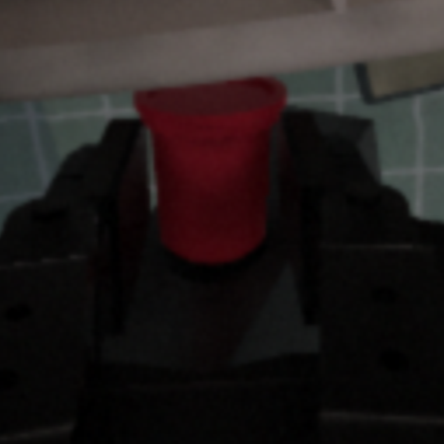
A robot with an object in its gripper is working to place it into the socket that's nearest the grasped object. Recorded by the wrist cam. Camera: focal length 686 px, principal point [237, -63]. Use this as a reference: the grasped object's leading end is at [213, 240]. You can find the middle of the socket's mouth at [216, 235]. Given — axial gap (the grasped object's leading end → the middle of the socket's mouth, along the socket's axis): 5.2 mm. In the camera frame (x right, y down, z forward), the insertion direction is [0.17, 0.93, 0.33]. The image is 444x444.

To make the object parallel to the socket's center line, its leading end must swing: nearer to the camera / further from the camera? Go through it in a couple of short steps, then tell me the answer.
If it were straight, the object would be seen about 48° from end-on
It's seen about 62° from end-on
Its rear end leans 62 - 48 = 14° further from the camera, so its leading end points nearer to the camera
Answer: further

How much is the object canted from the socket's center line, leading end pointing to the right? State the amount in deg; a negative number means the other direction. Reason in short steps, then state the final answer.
Leading end at [213, 240]
30 mm back along its center line: [210, 91]
If it were straight, that would be at [183, 111]
The difference has a component of 31.8 px to the right
At about 5.33 px/mm, that's 31.8 / 5.33 = 6.0 mm
Its rear end leans asin(6.0 / 30) = 12° that way, so its leading end points to the left
Answer: -12

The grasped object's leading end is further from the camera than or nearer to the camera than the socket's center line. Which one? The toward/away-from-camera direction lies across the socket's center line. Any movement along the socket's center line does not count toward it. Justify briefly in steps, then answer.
Leading end at [213, 240], socket at [216, 235]
Gap along the axis ≈ 5.2 mm
Pushed straight in, it lands at [217, 260]
Its miss has a component of 24.4 px nearer to the camera
Scale that way ≈ 3.6 px/mm
Offset = 24.4 / 3.6 = 6.8 mm
Answer: nearer

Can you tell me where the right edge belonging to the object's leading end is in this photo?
[262, 235]

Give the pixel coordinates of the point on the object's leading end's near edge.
[221, 267]

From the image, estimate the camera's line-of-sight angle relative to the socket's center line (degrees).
48°

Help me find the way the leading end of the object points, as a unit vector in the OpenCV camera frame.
[0.01, 1.00, 0.08]
